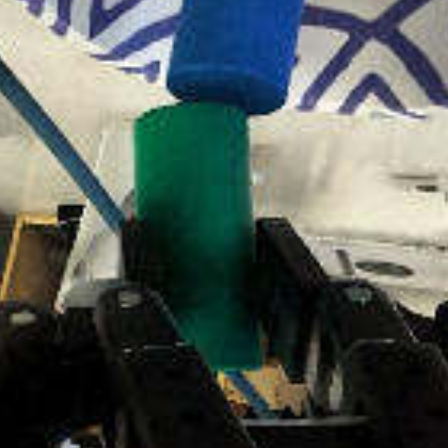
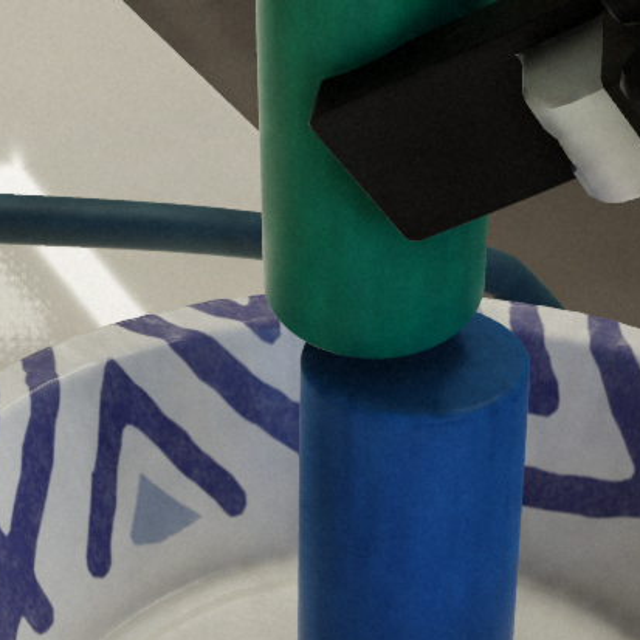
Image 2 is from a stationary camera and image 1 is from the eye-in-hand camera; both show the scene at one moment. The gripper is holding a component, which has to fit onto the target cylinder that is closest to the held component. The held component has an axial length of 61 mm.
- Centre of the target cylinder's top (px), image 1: (224, 95)
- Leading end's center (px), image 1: (189, 121)
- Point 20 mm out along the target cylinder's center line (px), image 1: (208, 174)
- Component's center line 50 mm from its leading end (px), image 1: (199, 325)
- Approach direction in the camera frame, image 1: [0.22, -0.96, 0.18]
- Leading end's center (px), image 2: (374, 284)
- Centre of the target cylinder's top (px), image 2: (415, 354)
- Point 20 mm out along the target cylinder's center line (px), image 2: (419, 214)
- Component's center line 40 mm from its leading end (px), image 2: (377, 36)
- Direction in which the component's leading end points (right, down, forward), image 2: [0.00, 0.72, 0.70]
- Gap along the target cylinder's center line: 5.9 mm
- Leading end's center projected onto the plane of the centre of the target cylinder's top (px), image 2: (373, 325)
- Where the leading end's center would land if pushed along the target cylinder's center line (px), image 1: (194, 98)
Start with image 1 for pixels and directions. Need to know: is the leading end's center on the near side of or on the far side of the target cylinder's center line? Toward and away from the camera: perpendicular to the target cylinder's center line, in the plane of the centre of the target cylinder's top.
Far side
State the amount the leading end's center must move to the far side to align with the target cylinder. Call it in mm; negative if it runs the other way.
-5.6
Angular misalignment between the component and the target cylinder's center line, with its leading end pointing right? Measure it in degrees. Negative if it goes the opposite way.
-14
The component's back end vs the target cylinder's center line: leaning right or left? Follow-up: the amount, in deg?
Right, 14°
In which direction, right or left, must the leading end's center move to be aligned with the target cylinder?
Right
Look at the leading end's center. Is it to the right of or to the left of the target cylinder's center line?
Left
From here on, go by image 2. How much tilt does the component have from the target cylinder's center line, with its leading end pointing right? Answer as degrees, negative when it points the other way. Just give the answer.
0
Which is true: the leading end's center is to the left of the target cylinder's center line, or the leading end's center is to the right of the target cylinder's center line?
Left
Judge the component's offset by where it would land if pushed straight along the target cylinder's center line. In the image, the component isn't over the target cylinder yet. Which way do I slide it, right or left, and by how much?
Right, 5.5 mm
